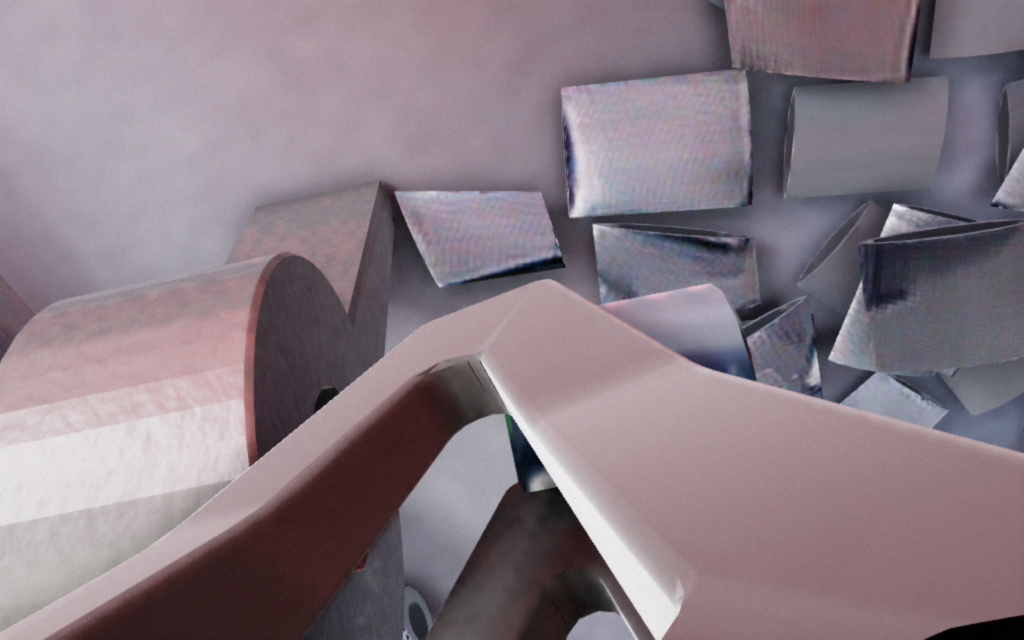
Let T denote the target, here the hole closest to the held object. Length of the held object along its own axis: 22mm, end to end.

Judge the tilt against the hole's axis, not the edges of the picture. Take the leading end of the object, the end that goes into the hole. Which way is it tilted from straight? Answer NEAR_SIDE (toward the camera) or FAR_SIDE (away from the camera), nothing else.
NEAR_SIDE
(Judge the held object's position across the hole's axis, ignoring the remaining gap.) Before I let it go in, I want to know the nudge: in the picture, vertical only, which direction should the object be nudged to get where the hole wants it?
Down
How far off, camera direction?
8 mm too close to the camera.
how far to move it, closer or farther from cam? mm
farther, 8 mm
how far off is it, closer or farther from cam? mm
closer, 8 mm
